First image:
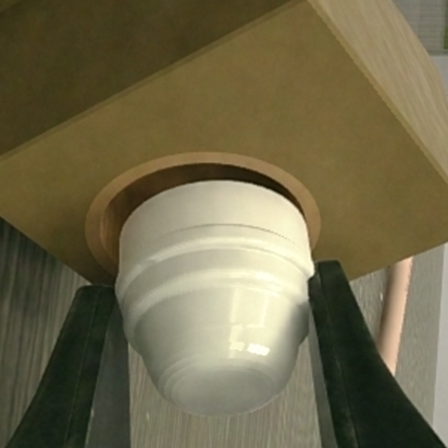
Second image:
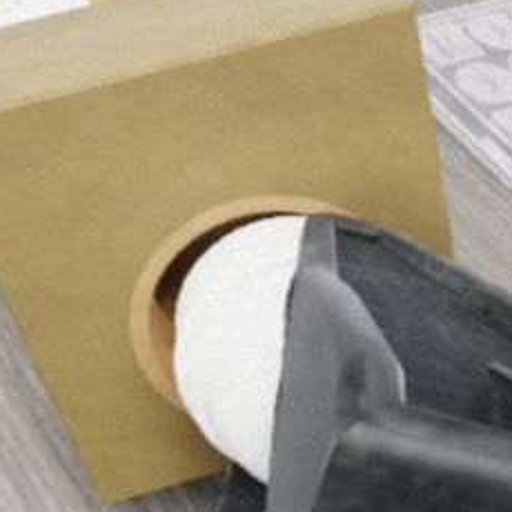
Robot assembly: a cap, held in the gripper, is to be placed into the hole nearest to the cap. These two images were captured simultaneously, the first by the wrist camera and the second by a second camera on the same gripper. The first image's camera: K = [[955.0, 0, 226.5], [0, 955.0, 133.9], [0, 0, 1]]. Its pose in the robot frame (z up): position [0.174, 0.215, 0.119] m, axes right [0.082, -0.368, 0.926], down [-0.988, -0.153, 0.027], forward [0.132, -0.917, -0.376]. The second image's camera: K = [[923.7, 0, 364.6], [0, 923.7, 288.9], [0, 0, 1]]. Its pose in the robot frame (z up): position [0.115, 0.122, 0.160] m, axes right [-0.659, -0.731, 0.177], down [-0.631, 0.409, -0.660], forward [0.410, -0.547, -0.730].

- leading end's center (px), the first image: [213, 240]
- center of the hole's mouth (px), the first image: [203, 232]
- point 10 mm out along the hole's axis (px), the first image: [204, 278]
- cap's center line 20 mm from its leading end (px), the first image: [219, 337]
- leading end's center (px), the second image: [288, 315]
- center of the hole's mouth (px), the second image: [271, 321]
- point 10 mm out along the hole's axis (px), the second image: [280, 357]
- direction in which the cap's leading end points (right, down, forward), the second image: [-0.22, -0.49, 0.84]
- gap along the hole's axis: 0.5 mm
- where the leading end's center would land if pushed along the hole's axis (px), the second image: [287, 313]
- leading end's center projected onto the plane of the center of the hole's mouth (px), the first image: [213, 238]
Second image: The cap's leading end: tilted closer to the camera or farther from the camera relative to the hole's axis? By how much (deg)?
0 degrees
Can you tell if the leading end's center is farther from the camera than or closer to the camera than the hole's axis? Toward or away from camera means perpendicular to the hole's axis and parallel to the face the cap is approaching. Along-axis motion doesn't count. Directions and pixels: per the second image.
closer
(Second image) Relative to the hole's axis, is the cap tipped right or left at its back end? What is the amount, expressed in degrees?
1 degree right
